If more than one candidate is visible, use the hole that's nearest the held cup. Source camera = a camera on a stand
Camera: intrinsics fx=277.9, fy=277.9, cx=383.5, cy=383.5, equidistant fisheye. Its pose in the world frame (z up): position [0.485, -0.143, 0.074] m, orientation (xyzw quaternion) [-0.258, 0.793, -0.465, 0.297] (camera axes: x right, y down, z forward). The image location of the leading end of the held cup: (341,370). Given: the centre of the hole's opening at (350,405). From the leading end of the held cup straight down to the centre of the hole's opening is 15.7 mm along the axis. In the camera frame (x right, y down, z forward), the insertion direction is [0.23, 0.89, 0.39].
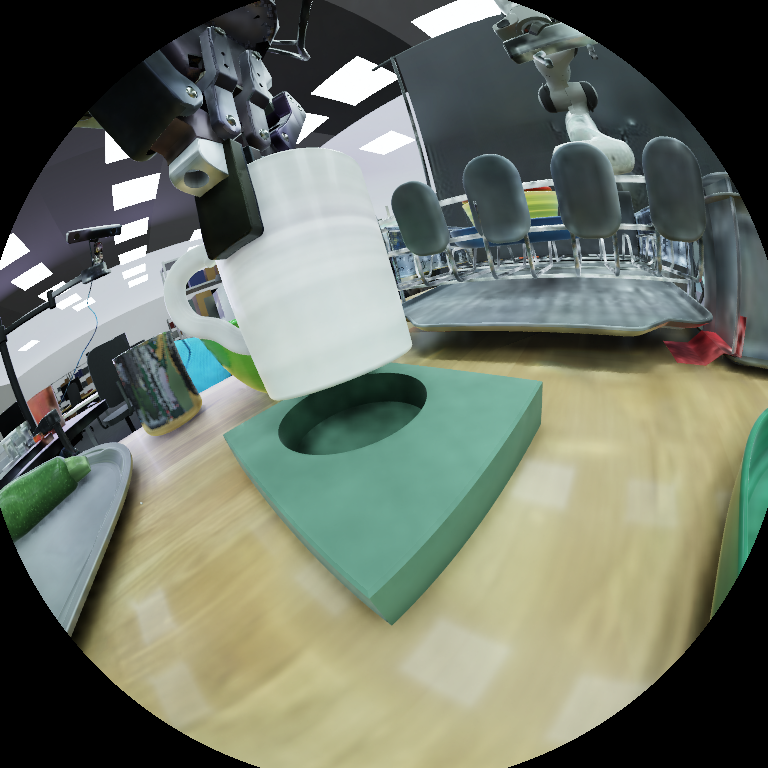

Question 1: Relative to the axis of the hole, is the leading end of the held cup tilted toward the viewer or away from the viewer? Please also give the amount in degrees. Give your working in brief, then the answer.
If it were straight, the held cup would be seen about 72° from end-on
It's seen about 83° from end-on
Its rear end leans 83 - 72 = 11° away from the viewer, so its leading end points toward the viewer
=> toward, 11 degrees
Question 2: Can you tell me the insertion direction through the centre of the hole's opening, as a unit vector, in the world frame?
[0.00, 0.00, -1.00]
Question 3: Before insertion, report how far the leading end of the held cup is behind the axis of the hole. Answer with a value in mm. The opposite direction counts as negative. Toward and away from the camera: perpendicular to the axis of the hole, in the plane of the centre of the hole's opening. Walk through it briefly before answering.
Leading end at (341,370), hole at (350,405)
Gap along the axis ≈ 15.7 mm
Pushed straight in, it lands at (351,402)
Its miss has a component of 2.8 px away from the viewer
Scale that way ≈ 0.96 px/mm
Offset = 2.8 / 0.96 = 2.9 mm
=> +2.9
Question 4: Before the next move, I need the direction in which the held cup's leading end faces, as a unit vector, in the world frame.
[-0.18, 0.05, -0.98]
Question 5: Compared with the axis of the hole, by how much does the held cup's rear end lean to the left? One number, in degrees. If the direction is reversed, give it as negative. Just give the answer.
+3
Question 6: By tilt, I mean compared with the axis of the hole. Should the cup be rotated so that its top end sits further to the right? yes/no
yes
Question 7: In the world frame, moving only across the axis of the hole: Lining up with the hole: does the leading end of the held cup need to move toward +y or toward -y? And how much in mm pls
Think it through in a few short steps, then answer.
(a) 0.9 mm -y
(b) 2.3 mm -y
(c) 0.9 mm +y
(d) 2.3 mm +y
Move to the right ≈ -0.9 mm, along [-0.52, -0.86, 0.00]
Move away from the viewer ≈ -2.9 mm, along [0.86, -0.52, 0.00]
y: -0.9 × -0.86 + -2.9 × -0.52 = 2.3 mm
=> d
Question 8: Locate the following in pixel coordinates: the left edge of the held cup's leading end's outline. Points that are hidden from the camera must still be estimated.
(272,397)
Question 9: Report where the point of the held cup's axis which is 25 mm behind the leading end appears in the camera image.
(321,315)
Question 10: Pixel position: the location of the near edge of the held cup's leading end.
(344,383)
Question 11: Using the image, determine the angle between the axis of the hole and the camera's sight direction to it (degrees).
65 degrees
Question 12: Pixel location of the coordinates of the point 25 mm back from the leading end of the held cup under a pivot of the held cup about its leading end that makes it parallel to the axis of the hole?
(324,314)
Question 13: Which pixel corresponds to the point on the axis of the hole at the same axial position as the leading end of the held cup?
(339,373)
